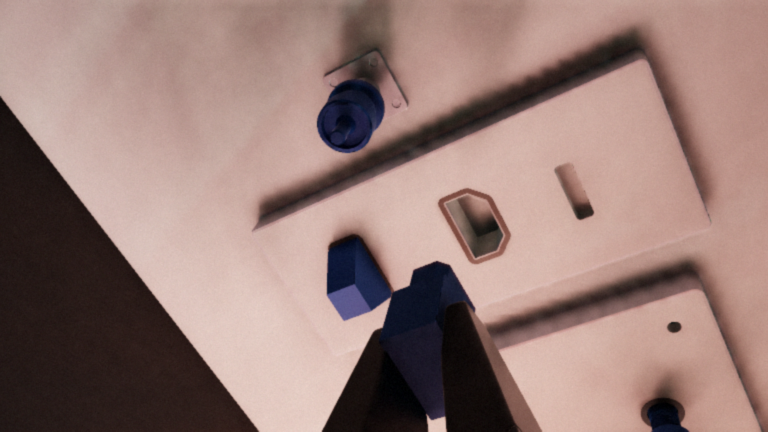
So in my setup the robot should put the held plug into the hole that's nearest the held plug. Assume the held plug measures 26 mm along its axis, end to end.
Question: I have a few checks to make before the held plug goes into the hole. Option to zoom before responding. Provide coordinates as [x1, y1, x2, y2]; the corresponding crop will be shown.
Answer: [280, 110, 590, 420]
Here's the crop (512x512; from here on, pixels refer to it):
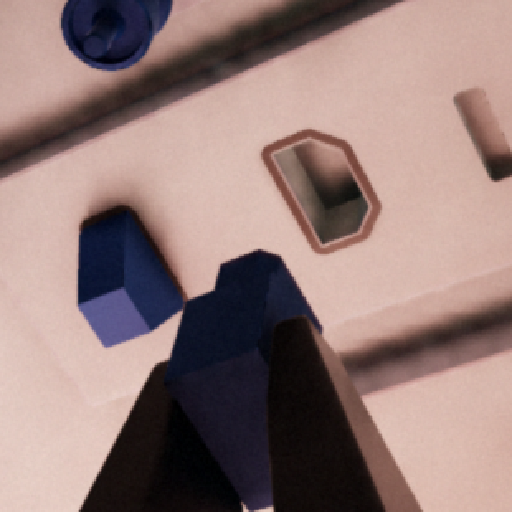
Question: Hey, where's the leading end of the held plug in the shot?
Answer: (275, 302)
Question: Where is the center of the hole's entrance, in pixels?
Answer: (326, 190)
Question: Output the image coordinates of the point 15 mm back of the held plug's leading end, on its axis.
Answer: (263, 372)
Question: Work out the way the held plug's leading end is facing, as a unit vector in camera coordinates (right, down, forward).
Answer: [0.18, -0.48, 0.86]
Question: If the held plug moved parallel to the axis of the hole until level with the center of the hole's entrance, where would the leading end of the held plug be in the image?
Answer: (296, 168)
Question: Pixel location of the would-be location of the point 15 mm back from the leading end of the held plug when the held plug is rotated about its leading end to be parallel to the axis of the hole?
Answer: (264, 371)
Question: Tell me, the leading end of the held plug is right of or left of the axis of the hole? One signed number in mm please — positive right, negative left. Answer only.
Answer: -5.3
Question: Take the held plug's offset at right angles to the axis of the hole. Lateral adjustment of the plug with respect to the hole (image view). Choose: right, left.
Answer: Right
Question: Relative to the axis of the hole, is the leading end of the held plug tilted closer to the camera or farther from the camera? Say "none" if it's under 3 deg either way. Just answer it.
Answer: none
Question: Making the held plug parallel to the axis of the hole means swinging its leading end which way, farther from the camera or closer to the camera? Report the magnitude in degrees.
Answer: 1 deg farther
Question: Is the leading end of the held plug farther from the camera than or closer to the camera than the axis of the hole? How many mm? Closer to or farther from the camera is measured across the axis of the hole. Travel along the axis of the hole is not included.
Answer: 3.2 mm closer
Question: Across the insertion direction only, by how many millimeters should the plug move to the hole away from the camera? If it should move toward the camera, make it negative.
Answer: +3.2 mm
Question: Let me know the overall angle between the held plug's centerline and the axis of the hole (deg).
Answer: 1
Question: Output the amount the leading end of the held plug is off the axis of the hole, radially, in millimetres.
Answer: 6.2
